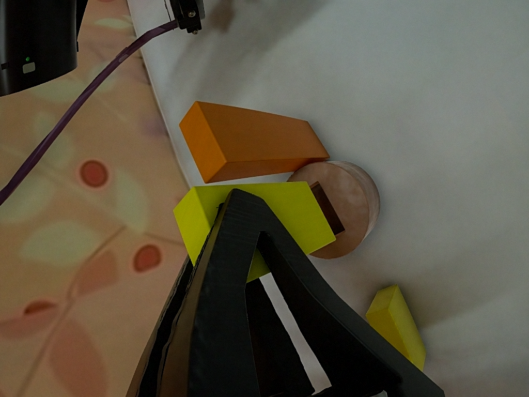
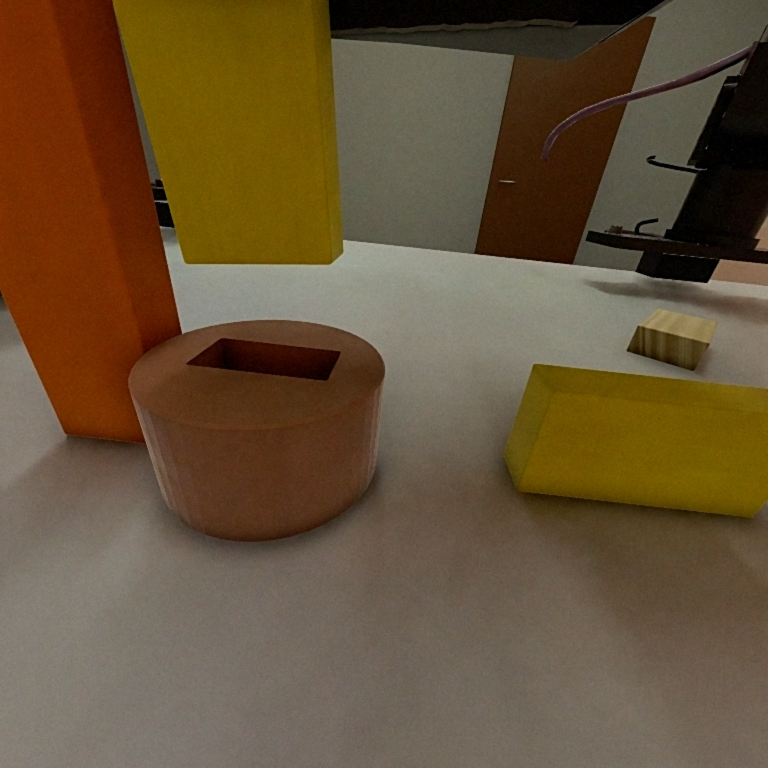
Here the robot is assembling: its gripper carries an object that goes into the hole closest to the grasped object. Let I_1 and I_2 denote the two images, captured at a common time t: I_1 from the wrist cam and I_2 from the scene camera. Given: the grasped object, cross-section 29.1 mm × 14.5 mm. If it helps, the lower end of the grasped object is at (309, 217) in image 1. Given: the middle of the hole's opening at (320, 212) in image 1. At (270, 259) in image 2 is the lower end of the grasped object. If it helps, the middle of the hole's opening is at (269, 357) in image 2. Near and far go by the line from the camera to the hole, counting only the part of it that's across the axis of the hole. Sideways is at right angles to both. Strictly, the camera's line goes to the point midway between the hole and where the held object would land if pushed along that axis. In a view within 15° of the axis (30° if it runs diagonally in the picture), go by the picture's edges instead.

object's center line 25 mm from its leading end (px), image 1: (275, 226)
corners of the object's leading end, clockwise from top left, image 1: (284, 196), (306, 180), (337, 239), (311, 252)
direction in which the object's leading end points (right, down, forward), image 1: [0.64, -0.07, 0.76]
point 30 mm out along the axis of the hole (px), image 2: (257, 209)
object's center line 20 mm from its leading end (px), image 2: (251, 143)
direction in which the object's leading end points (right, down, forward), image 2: [0.01, 0.88, 0.48]
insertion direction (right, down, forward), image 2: [-0.09, 0.87, 0.48]
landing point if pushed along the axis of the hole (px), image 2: (276, 349)
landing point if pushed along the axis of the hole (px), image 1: (327, 208)
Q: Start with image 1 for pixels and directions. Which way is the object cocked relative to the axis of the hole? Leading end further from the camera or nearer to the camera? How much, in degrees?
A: 1 deg nearer
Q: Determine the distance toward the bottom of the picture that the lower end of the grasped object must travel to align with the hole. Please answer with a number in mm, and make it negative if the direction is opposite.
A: +0.4
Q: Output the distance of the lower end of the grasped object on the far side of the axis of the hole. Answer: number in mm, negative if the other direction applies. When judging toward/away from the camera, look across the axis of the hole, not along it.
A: -4.7
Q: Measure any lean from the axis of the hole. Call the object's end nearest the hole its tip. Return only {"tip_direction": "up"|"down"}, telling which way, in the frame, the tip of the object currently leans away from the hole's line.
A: {"tip_direction": "down"}
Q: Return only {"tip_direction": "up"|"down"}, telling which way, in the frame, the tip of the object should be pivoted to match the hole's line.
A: {"tip_direction": "up"}
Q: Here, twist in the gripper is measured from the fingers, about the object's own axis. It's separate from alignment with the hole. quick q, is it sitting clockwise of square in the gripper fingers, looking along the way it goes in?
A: yes
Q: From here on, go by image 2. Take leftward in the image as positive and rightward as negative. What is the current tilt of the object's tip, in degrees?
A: -5°
